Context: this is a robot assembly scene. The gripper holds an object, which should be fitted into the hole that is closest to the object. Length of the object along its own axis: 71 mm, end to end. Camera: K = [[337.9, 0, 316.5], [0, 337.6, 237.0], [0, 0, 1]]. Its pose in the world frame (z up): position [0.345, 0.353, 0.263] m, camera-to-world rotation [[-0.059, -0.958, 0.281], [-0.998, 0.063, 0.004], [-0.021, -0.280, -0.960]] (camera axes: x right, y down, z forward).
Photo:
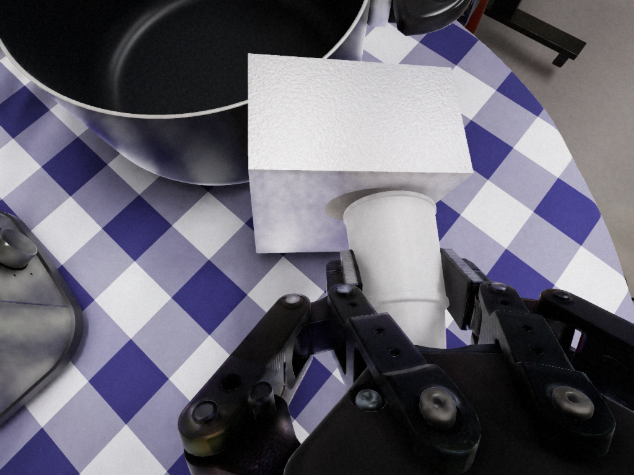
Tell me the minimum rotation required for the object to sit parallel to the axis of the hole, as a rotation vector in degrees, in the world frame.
[0, -9, 2]
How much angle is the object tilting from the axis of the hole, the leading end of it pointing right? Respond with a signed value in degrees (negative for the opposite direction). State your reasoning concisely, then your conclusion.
Leading end at [388, 213]
50 mm back along its center line: [401, 312]
If it were straight, that would be at [401, 314]
The difference has a component of 0.5 px left
At about 2.25 px/mm, that's 0.5 / 2.25 = 0.2 mm
Its rear end leans asin(0.2 / 50) = 0° that way
Final answer: 0
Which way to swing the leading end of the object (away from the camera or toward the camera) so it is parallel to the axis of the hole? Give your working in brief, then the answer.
If it were straight, the object would be seen about 71° from end-on
It's seen about 62° from end-on
Its rear end leans 71 - 62 = 9° toward the camera, so its leading end points away from the camera
Final answer: toward
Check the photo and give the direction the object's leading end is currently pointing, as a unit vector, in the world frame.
[0.99, -0.03, -0.15]
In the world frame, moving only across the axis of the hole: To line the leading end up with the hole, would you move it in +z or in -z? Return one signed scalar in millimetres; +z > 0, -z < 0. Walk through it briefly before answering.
Move right ≈ -8.4 mm, along [0.00, -0.98, 0.19]
Move away from the camera ≈ 0.2 mm, along [0.00, -0.19, -0.98]
z: -8.4 × 0.19 + 0.2 × -0.98 = -1.8 mm
Final answer: -1.8
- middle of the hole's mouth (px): [370, 206]
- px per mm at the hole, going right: 2.0
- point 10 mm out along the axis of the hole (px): [372, 225]
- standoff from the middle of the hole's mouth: 5.2 mm
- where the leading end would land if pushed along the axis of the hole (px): [387, 204]
